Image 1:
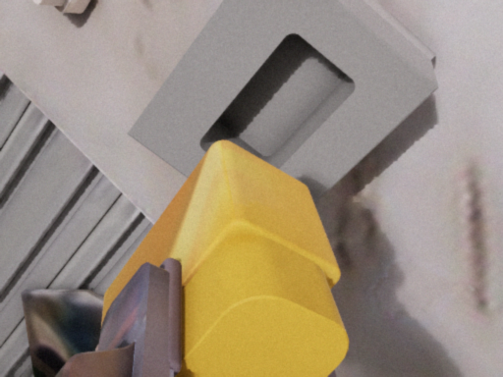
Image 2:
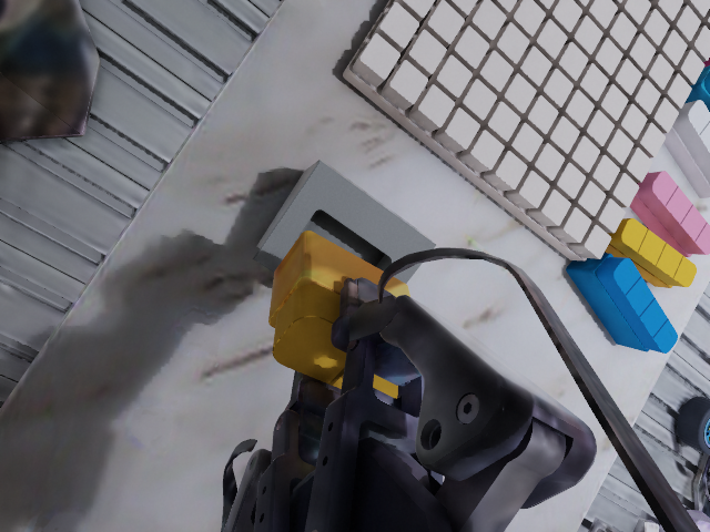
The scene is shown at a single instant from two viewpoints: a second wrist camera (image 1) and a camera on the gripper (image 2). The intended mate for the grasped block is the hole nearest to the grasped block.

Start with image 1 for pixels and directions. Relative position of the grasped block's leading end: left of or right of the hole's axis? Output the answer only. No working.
left

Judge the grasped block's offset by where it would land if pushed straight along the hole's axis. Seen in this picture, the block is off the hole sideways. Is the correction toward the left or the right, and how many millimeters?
Toward the right, 6.9 mm

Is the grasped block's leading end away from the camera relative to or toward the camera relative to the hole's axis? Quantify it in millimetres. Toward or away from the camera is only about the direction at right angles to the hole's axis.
away, 4.7 mm

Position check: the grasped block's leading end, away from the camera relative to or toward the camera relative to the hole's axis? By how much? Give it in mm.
away, 4.7 mm

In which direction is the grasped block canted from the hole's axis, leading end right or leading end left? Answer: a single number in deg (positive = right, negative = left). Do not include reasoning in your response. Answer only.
-17

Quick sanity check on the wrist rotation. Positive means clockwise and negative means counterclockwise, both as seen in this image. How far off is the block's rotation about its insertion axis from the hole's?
-2°

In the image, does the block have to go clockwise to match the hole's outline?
Yes.

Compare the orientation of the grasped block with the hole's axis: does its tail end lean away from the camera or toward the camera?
toward
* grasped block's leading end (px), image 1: [203, 246]
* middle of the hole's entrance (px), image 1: [273, 116]
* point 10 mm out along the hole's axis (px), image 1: [269, 127]
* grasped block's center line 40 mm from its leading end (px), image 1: [214, 349]
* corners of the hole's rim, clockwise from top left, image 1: [291, 29], [359, 85], [257, 190], [196, 144]
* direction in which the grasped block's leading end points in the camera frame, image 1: [-0.13, -0.51, 0.85]
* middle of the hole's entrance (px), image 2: [343, 253]
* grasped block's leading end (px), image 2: [343, 281]
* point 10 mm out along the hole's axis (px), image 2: [343, 257]
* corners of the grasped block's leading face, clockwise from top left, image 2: [305, 227], [411, 286], [374, 326], [271, 275]
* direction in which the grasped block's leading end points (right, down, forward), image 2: [-0.07, -0.56, 0.83]
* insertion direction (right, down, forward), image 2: [-0.06, -0.28, 0.96]
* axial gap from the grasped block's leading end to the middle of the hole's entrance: 87.4 mm
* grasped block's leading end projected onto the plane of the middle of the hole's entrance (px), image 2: [339, 242]
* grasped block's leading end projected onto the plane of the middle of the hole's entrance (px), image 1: [254, 120]
